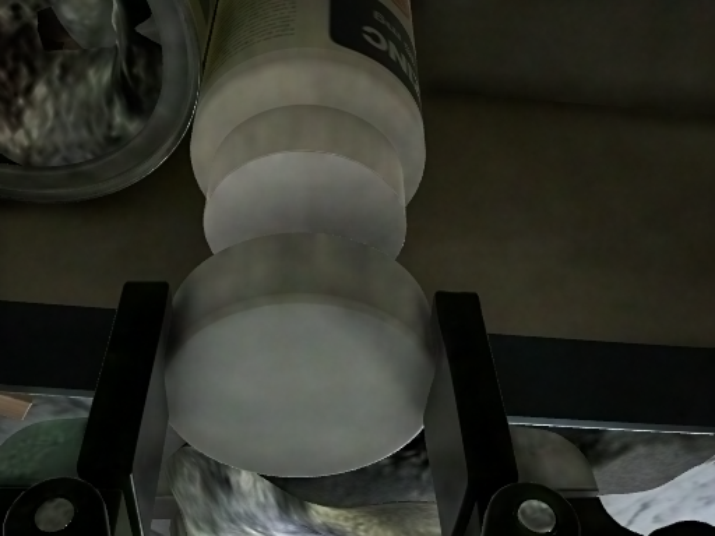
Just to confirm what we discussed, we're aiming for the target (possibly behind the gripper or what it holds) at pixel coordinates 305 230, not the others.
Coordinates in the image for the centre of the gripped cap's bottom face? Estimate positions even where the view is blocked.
(300, 331)
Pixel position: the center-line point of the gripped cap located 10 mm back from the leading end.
(300, 373)
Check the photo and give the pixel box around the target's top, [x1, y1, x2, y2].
[204, 151, 407, 297]
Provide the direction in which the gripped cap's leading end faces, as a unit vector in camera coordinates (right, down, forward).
[-0.04, -0.67, 0.74]
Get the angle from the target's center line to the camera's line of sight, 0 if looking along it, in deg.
43.9
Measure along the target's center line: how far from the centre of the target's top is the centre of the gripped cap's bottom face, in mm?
26 mm
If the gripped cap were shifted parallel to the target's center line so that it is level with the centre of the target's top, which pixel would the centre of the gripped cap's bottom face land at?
(305, 231)
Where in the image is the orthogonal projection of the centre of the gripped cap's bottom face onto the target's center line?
(301, 330)
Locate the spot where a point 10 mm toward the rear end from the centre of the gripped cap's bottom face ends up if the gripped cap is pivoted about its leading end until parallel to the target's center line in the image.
(298, 376)
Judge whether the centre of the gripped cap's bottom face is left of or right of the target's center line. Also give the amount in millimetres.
0 mm
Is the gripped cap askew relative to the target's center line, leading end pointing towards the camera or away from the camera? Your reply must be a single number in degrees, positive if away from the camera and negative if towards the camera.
+4.7
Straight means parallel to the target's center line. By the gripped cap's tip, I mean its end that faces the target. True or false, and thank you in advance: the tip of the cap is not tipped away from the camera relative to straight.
False
